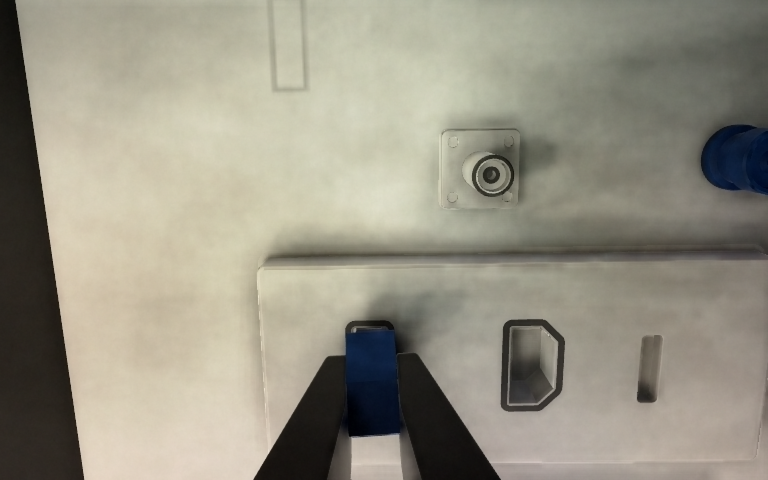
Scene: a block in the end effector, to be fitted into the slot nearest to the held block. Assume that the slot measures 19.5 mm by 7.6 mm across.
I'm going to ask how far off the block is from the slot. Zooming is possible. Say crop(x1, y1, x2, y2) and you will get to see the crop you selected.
crop(270, 240, 510, 480)
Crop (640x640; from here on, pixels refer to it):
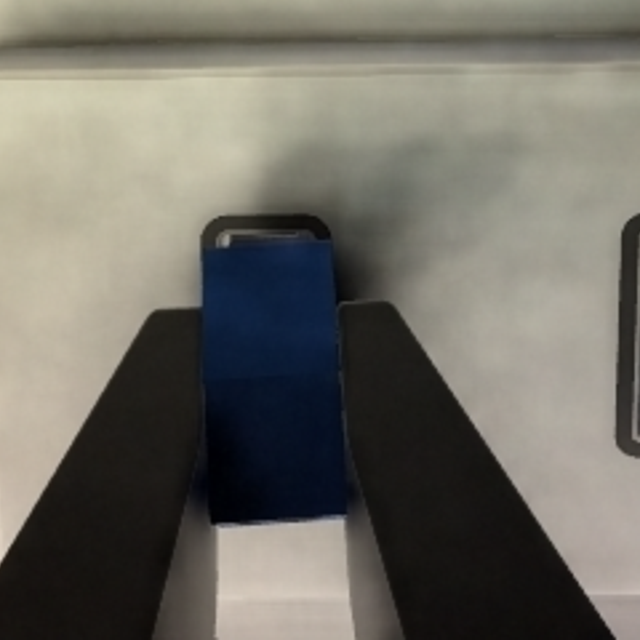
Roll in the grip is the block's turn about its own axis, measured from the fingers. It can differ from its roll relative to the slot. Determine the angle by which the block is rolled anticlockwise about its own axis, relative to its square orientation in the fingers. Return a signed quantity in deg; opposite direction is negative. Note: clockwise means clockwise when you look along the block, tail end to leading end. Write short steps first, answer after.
Across its leading end, its midline runs from [236, 348] to [317, 343]
Square in the fingers, that would run from [236, 347] to [317, 344]
So it's rolled about 1° anticlockwise
Answer: 1
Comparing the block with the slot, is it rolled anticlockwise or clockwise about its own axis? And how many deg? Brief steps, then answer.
Across its leading end, its midline runs from [236, 348] to [317, 343]
Matched to the slot, that would run from [236, 346] to [317, 345]
So it's rolled about 3° anticlockwise
Answer: 3 degrees anticlockwise
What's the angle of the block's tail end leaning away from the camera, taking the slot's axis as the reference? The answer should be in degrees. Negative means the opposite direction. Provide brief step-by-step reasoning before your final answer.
If it were straight, the block would be seen about 25° from end-on
It's seen about 15° from end-on
Its tail end leans 25 - 15 = 10° nearer to the camera, so its leading end points further from the camera
Answer: -10
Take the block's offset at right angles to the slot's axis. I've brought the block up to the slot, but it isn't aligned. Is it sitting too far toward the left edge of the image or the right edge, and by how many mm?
The right edge, 0.7 mm
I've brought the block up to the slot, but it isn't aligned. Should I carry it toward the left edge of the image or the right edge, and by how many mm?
The left edge, 0.7 mm
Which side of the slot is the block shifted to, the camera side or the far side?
The camera side, 1.8 mm.
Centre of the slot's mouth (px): [268, 341]
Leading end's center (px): [276, 345]
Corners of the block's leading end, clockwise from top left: [229, 240], [310, 235], [324, 450], [243, 456]
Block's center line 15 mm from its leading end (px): [275, 399]
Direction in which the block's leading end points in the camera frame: [-0.01, -0.03, 1.00]
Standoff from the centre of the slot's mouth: 4.5 mm
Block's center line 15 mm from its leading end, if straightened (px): [272, 436]
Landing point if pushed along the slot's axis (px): [278, 323]
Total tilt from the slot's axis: 11 degrees
